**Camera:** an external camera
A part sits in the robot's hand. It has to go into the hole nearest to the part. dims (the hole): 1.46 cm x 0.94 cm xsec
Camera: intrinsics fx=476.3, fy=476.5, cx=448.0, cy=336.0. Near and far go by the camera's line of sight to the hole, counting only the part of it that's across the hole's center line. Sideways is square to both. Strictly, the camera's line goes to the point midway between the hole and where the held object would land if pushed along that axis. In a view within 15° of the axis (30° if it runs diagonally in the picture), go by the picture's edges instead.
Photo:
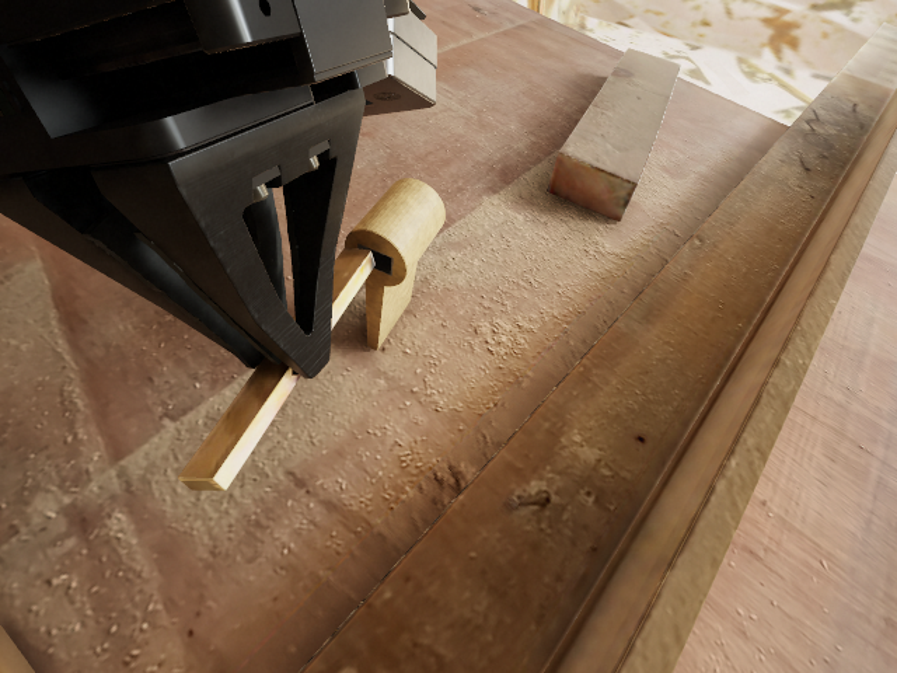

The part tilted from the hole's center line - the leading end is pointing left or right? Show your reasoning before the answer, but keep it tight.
Leading end at (360, 255)
50 mm back along its center line: (296, 347)
If it were straight, that would be at (286, 345)
The difference has a component of 9.4 px right
At about 3.11 px/mm, that's 9.4 / 3.11 = 3.0 mm
Its tail end leans asin(3.0 / 50) = 3° that way, so its leading end points left
So: left
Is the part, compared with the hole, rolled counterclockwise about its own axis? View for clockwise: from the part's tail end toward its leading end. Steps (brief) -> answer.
Across its leading end, its midline runs from (347, 254) to (374, 256)
Matched to the hole, that would run from (346, 250) to (375, 260)
So it's rolled about 19° counterclockwise
So: yes
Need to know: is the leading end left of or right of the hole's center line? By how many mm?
5.4 mm left
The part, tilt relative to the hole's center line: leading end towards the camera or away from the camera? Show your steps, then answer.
If it were straight, the part would be seen about 51° from end-on
It's seen about 48° from end-on
Its tail end leans 51 - 48 = 3° towards the camera, so its leading end points away from the camera
So: away
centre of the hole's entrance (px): (375, 259)
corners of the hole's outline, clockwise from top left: (358, 244), (391, 258), (390, 274), (358, 261)
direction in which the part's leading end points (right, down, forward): [0.31, -0.72, 0.62]
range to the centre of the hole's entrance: 19.6 cm
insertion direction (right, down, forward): [0.39, -0.70, 0.60]
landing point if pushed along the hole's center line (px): (364, 251)
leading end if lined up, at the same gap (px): (371, 264)
